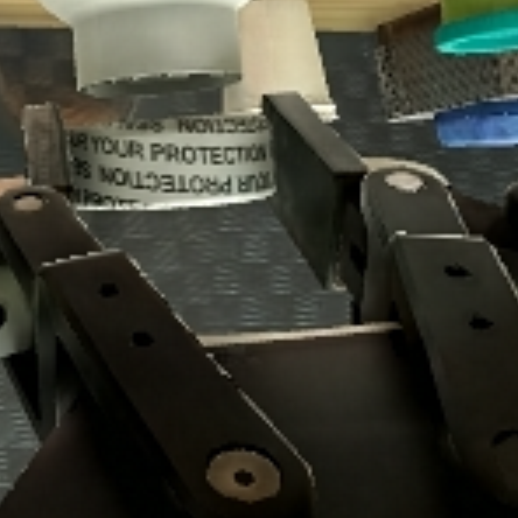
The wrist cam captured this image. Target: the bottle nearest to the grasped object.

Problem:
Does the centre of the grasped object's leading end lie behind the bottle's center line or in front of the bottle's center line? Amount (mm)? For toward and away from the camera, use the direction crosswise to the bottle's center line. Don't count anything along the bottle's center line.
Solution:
Unclear from this view: somewhere between 20 mm in front and 3 mm behind. I'd look again from closer, or from another side.
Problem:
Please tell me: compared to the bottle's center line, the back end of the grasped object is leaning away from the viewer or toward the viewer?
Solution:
away
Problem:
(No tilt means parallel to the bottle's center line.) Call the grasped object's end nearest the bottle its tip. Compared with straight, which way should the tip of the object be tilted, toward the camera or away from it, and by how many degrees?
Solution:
Away from the camera, 4°
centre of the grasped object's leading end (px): [162, 120]
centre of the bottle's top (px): [159, 86]
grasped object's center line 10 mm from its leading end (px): [167, 172]
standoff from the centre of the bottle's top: 7 mm
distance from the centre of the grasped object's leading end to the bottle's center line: 0 mm
